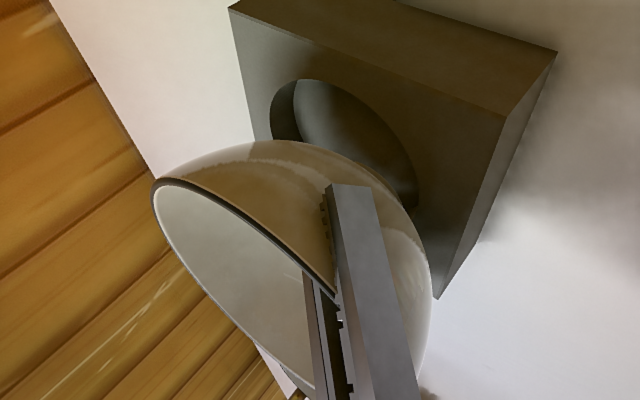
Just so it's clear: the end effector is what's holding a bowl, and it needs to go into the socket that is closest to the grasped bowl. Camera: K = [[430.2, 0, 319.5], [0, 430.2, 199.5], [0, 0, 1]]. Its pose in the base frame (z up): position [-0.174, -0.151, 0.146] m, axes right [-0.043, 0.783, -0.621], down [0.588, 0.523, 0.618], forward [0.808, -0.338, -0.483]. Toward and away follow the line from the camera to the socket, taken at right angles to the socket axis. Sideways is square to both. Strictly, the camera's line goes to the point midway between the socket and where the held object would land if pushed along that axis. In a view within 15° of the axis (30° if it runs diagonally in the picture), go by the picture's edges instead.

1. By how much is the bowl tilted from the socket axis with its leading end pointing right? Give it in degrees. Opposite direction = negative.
-0.3
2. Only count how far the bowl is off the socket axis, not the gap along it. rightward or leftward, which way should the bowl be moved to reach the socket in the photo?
leftward
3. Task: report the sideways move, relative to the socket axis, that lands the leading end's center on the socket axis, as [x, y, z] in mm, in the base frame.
[-7.6, -16.8, 0.0]
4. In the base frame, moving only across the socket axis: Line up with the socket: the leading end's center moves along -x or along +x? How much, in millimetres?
-x, 7.6 mm
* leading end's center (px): x=363, y=197
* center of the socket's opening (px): x=337, y=163
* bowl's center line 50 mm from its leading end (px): x=287, y=280
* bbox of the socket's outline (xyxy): [269, 79, 418, 232]
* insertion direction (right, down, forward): [0.62, -0.62, 0.48]
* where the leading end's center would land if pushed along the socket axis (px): x=367, y=194
